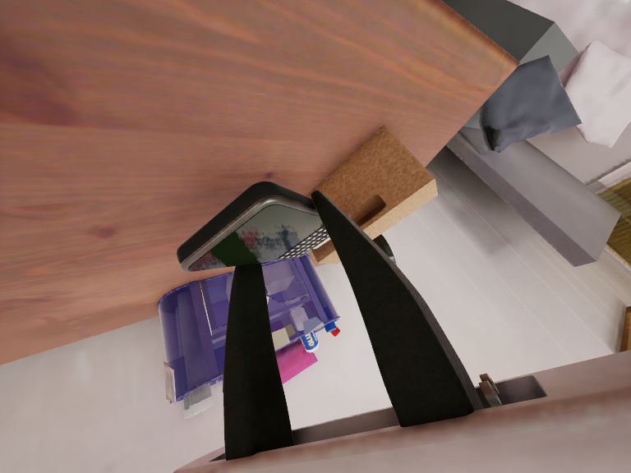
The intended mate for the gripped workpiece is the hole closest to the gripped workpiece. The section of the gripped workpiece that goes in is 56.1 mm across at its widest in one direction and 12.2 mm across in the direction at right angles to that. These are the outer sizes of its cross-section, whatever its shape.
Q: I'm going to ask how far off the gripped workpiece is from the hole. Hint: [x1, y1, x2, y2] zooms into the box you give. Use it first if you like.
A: [160, 140, 430, 410]
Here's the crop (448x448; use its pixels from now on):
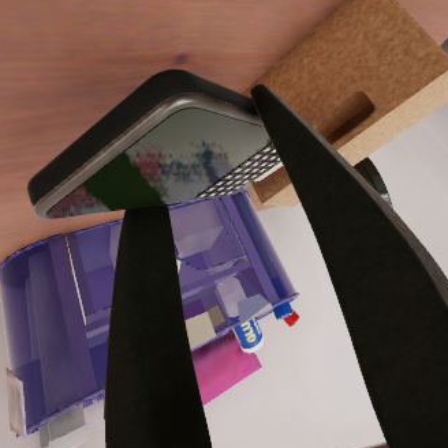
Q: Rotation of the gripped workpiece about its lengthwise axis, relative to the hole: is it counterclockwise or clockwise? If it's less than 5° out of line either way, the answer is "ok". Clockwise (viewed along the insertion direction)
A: ok
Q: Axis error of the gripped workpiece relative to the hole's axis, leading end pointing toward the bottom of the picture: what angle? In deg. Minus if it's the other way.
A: -5
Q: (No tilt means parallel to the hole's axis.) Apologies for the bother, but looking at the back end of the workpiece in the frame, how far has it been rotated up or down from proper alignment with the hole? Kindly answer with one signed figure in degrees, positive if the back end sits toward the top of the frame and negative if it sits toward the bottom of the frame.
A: -5°
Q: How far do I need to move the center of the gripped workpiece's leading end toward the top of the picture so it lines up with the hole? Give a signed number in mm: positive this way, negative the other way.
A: 19
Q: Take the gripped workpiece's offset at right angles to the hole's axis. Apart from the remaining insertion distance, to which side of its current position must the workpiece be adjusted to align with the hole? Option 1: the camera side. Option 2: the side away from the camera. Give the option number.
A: 1
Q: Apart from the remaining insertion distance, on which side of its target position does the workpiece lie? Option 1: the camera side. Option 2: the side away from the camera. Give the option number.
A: 2
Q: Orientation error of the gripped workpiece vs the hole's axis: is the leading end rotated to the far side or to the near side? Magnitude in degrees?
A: 5° to the far side
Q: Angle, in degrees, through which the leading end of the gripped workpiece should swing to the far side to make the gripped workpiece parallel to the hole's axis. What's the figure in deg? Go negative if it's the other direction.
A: -5
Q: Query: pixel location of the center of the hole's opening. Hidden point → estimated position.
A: (320, 136)
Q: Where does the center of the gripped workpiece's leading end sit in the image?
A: (272, 160)
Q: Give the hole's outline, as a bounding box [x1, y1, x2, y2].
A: [273, 92, 373, 175]
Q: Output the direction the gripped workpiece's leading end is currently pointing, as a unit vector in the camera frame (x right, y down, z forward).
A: [0.49, 0.02, 0.87]
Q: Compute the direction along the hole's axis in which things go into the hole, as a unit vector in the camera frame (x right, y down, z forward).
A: [0.54, 0.13, 0.83]
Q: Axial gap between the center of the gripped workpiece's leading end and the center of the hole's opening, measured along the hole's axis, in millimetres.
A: 9 mm
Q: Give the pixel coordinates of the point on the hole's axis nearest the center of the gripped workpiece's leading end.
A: (313, 132)
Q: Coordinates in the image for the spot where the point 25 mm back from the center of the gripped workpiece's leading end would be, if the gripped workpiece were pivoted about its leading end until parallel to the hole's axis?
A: (244, 152)
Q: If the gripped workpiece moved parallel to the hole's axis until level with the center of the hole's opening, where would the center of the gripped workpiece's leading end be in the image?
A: (280, 162)
